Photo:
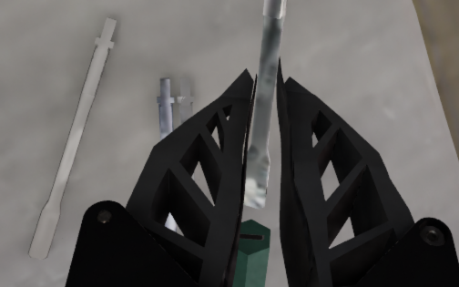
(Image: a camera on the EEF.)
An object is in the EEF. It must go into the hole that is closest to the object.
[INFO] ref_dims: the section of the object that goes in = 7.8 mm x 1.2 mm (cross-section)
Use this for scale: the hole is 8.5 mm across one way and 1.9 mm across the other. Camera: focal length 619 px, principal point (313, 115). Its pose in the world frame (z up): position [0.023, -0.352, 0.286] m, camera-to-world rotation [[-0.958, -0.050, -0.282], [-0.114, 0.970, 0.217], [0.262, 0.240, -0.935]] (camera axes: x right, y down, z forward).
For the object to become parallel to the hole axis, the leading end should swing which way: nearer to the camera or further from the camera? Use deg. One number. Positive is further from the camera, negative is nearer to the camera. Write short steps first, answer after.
If it were straight, the object would be seen about 43° from end-on
It's seen about 47° from end-on
Its back end leans 47 - 43 = 4° further from the camera, so its leading end points nearer to the camera
So: 4
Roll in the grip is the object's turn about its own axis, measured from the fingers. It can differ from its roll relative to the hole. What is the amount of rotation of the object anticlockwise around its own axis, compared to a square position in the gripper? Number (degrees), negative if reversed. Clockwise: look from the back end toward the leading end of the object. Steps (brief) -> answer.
Across its leading end, its midline runs from (240, 203) to (263, 210)
Square in the fingers, that would run from (239, 206) to (264, 207)
So it's rolled about 20° clockwise
So: -20
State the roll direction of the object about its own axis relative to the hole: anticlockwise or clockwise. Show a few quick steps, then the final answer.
Across its leading end, its midline runs from (240, 203) to (263, 210)
Matched to the hole, that would run from (239, 205) to (264, 207)
So it's rolled about 17° clockwise
So: Clockwise
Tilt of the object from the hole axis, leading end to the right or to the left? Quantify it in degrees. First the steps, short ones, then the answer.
Leading end at (252, 206)
50 mm back along its center line: (267, 69)
If it were straight, that would be at (265, 77)
The difference has a component of 2.2 px to the right
At about 3.76 px/mm, that's 2.2 / 3.76 = 0.6 mm
Its back end leans asin(0.6 / 50) = 1° that way, so its leading end points to the left
So: 1 deg left
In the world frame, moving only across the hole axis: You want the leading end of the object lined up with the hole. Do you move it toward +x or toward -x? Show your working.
Move to the right ≈ 0.2 mm, along [-0.98, 0.00, 0.21]
Move further from the camera ≈ 4.0 mm, along [-0.19, -0.43, -0.88]
x: 0.2 × -0.98 + 4.0 × -0.19 = -1.0 mm
So: -x
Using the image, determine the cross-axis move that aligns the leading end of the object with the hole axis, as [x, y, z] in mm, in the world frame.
[-0.9, -1.8, -3.5]
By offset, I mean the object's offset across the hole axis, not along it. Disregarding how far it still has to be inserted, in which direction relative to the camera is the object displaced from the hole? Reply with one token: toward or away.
toward
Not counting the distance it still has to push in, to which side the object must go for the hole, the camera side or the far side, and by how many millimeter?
To the far side, 4.0 mm.
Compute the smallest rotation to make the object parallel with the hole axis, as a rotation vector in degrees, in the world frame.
[-4, 0, 1]
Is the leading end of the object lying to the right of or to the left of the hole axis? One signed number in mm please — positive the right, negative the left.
-0.2
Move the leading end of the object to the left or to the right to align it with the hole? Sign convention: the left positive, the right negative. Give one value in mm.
-0.2
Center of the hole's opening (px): (249, 236)
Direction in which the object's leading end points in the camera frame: [-0.14, 0.82, 0.56]
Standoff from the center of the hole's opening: 19.2 mm
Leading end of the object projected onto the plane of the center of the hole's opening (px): (248, 246)
